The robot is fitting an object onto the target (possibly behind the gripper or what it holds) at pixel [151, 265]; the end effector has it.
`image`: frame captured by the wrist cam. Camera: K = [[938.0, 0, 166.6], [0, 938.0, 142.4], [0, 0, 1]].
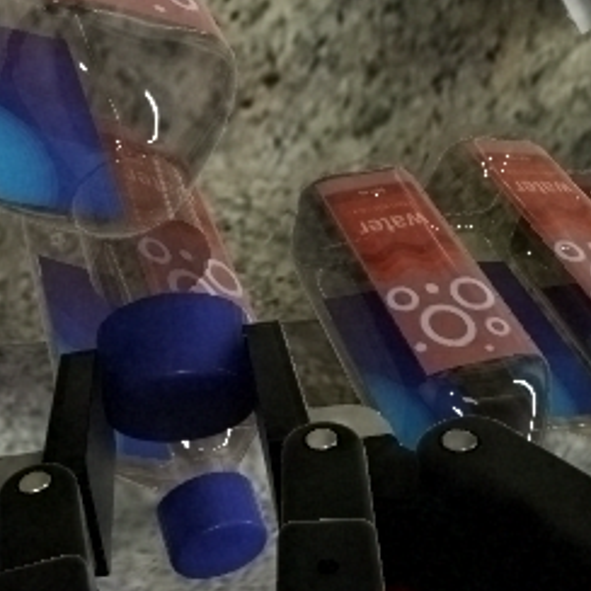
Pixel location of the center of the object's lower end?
[173, 333]
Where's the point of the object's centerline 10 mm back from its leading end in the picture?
[178, 379]
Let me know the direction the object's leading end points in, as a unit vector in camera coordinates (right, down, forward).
[-0.10, -0.75, 0.66]
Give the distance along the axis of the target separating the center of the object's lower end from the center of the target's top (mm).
14.2
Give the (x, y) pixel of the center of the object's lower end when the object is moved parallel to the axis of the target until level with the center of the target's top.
[155, 282]
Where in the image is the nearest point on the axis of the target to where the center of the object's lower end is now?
[169, 316]
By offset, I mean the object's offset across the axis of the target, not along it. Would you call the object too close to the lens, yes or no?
No
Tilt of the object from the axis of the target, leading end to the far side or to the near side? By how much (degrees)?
8° to the near side
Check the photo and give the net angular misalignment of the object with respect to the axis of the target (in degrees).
14
